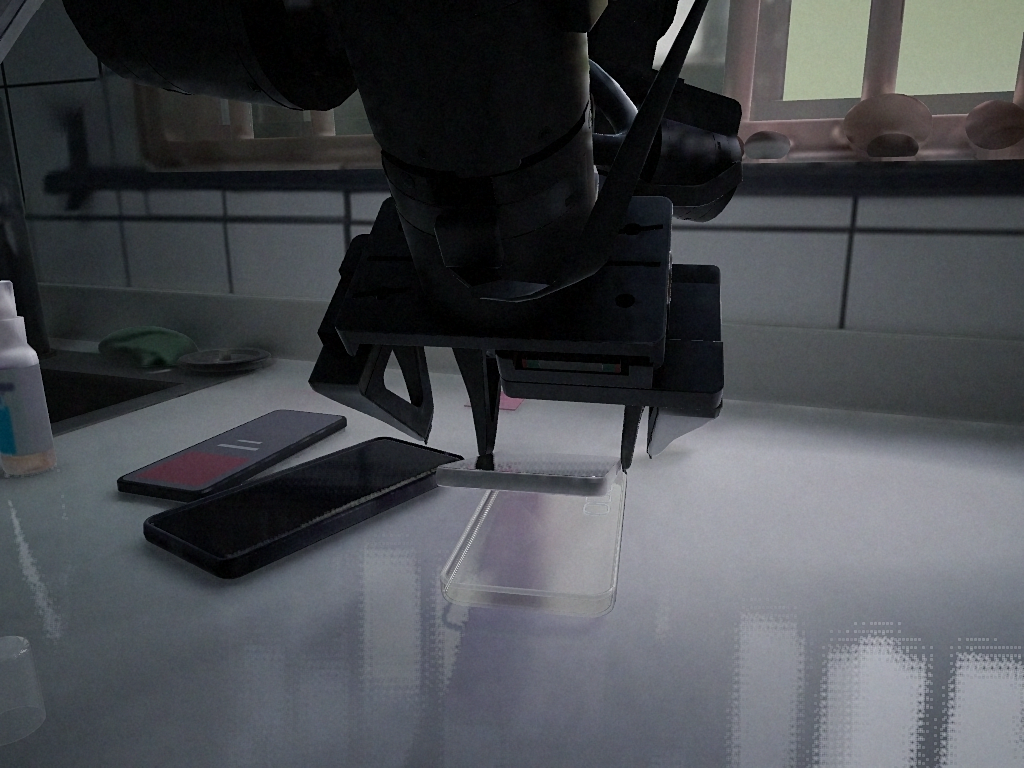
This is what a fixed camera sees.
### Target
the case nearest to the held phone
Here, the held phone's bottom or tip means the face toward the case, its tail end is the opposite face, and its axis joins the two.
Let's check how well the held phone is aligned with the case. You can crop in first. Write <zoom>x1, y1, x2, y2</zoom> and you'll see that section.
<zoom>370, 330, 720, 680</zoom>
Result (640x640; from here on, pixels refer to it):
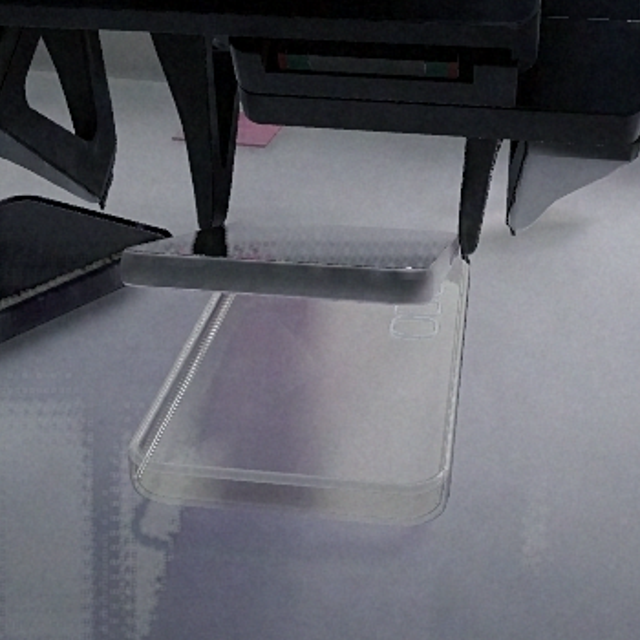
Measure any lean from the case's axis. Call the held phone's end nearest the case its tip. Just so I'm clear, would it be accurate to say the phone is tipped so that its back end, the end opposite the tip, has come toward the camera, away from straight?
No
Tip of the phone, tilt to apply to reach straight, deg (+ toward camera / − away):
-16°
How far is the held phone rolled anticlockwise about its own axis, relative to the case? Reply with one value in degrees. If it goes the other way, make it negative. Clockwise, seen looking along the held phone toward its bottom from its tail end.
-1
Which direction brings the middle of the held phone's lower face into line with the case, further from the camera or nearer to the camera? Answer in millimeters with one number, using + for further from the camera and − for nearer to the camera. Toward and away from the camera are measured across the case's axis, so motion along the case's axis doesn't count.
3.6
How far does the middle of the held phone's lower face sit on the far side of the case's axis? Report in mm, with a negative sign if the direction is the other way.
-3.6
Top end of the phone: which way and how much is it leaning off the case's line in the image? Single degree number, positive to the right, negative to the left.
2°
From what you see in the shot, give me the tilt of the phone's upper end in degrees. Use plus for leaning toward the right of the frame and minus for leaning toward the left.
2°
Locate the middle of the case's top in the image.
[324, 337]
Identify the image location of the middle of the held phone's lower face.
[315, 272]
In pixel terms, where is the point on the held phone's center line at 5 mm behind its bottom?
[316, 253]
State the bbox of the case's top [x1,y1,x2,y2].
[114, 235, 472, 492]
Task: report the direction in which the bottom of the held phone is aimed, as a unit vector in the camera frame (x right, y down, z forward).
[-0.05, 1.00, -0.03]
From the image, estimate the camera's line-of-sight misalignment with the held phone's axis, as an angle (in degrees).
85
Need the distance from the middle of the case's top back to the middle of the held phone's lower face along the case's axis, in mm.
20.4
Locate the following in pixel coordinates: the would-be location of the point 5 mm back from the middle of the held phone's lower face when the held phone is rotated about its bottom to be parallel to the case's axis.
[315, 254]
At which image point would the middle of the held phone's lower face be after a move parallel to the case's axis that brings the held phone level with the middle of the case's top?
[315, 342]
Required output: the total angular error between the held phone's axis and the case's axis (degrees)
17
